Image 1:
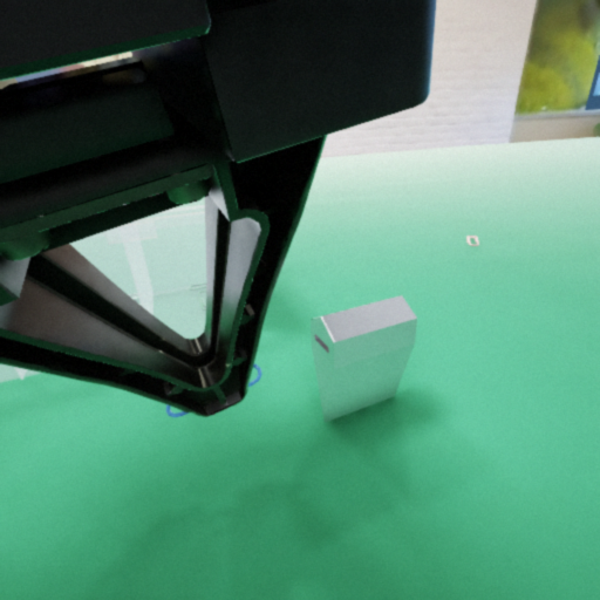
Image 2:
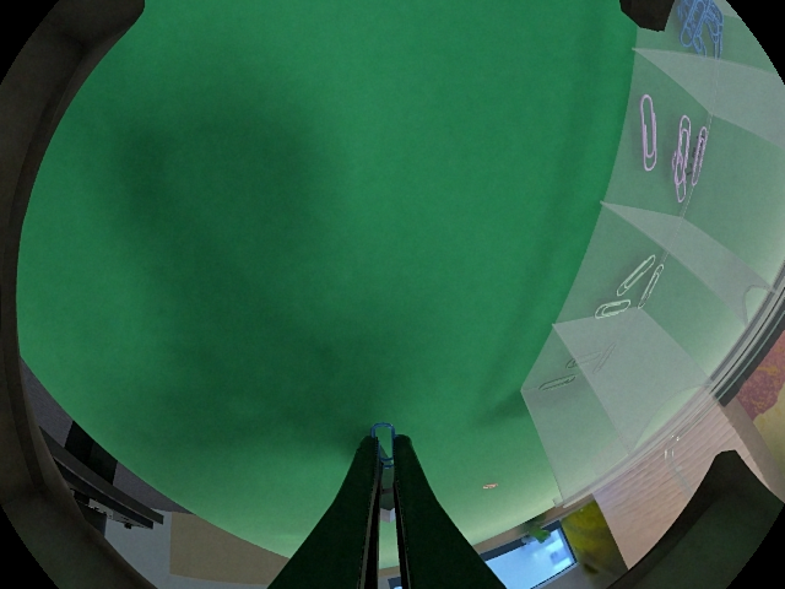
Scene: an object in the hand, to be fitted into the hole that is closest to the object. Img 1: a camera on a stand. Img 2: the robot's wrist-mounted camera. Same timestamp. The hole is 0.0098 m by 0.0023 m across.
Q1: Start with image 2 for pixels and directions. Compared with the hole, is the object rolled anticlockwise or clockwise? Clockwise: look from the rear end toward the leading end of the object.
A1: clockwise

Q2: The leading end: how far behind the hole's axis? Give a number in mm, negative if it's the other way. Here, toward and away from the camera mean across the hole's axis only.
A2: +4.0

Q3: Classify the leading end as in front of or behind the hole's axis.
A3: behind

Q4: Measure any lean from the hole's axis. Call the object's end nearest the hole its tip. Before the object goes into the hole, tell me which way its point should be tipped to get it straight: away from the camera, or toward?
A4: Away

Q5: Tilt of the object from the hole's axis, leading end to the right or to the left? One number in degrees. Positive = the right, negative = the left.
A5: +1.3

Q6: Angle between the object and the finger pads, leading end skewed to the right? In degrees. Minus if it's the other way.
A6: -0.1
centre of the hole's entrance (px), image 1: [321, 343]
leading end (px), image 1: [261, 368]
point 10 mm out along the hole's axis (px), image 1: [291, 351]
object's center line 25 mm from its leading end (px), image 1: [177, 404]
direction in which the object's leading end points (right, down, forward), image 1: [0.90, -0.34, 0.27]
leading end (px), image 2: [386, 467]
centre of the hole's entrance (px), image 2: [385, 491]
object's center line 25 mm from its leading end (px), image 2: [385, 429]
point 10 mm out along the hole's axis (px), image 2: [385, 484]
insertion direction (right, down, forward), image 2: [-0.02, 0.79, 0.61]
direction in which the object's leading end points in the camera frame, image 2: [0.01, 0.87, 0.49]
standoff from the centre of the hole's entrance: 19.5 mm
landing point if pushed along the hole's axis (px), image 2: [386, 482]
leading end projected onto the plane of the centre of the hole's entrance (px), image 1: [319, 351]

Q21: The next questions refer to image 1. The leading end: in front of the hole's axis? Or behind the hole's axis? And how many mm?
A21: behind, 3.4 mm

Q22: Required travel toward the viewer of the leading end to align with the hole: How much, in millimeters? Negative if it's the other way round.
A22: +3.4
